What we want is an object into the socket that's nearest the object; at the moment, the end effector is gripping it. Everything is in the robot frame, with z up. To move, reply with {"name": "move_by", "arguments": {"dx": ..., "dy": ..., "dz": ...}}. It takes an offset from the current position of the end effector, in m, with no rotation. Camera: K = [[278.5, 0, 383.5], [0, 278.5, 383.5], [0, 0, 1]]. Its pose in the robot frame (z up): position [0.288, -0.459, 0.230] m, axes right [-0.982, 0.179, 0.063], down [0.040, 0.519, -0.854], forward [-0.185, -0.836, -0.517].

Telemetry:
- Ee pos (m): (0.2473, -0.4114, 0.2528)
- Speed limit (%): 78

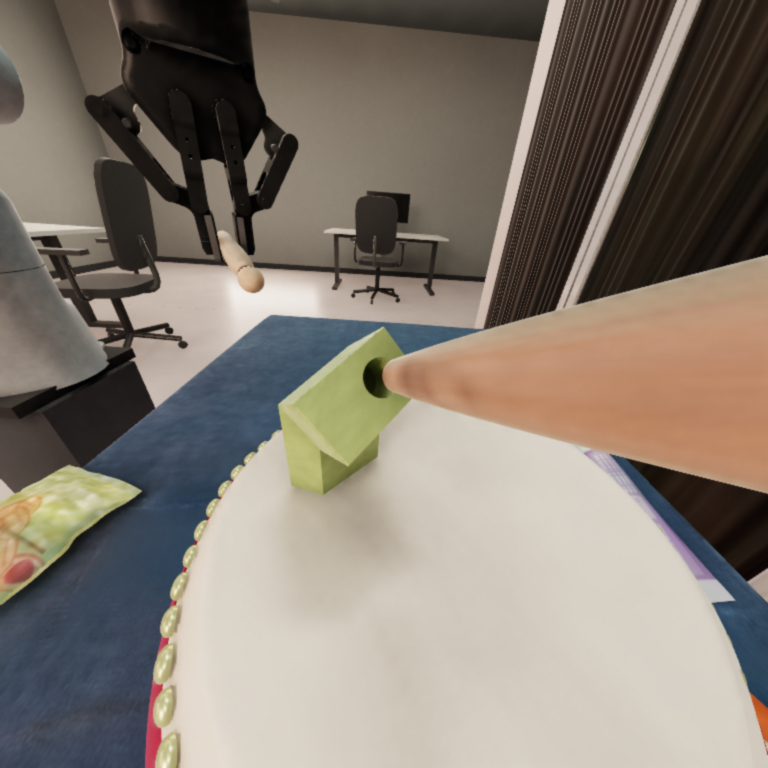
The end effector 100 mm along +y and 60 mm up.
{"name": "move_by", "arguments": {"dx": 0.0000, "dy": 0.1000, "dz": 0.0600}}

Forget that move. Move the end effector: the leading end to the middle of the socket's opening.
{"name": "move_by", "arguments": {"dx": 0.0024, "dy": -0.0071, "dz": -0.0046}}
